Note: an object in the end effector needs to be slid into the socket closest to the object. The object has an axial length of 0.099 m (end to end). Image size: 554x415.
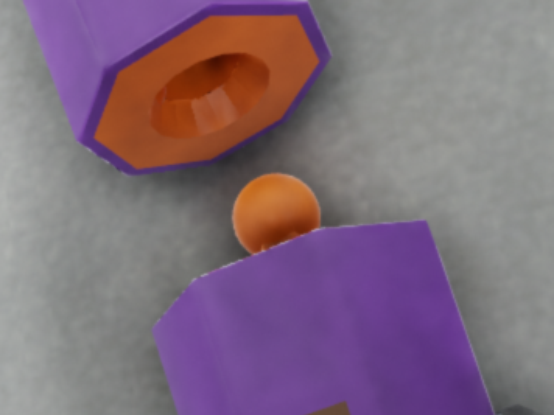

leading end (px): (264, 179)
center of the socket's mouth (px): (210, 97)
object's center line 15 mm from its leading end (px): (299, 287)
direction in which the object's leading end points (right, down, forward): [-0.30, -0.92, 0.26]

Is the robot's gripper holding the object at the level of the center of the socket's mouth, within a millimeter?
no
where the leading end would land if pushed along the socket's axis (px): (217, 86)

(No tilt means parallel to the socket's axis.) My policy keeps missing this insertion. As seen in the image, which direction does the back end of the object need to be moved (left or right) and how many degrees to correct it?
Right, 8 degrees

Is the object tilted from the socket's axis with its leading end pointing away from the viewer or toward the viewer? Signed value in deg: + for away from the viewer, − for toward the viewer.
2

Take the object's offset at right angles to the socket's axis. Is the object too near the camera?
Yes
